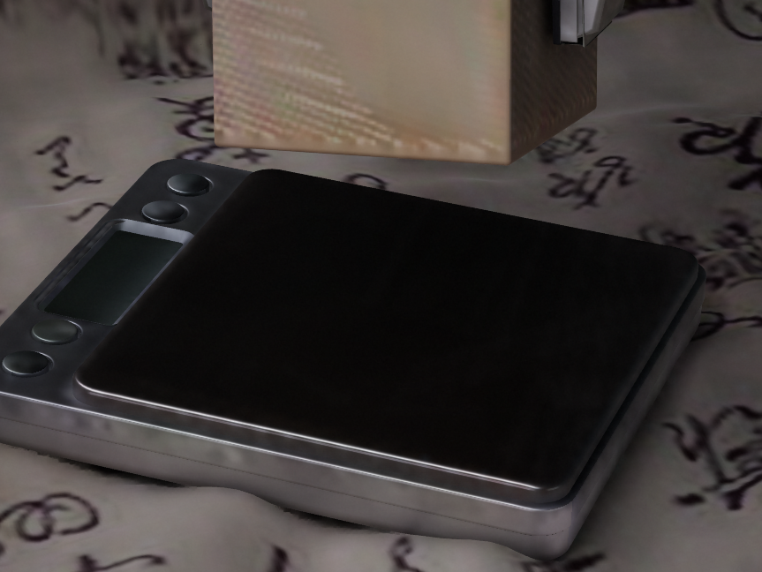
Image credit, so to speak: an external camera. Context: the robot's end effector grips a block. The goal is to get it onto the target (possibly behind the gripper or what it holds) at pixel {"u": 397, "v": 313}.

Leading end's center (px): x=410, y=128
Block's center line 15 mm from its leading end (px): x=409, y=52
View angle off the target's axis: 60°
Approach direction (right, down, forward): [-0.05, 0.87, 0.50]
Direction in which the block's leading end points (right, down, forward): [0.00, 0.97, 0.25]
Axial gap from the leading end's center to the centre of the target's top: 37.8 mm
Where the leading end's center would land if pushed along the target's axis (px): x=401, y=295
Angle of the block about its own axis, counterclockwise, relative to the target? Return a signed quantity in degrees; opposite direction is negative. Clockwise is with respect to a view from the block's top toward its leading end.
0
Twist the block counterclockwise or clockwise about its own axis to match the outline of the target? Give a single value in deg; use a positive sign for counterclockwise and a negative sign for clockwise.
0
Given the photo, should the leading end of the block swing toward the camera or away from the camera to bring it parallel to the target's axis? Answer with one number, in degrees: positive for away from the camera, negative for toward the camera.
15
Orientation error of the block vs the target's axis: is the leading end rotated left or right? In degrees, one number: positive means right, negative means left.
3
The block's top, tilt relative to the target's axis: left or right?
Left
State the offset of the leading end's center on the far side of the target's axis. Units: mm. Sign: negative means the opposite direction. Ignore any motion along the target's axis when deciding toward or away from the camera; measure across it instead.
7.4
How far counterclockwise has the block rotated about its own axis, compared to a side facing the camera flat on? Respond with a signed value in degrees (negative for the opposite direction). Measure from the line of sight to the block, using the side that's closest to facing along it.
-19
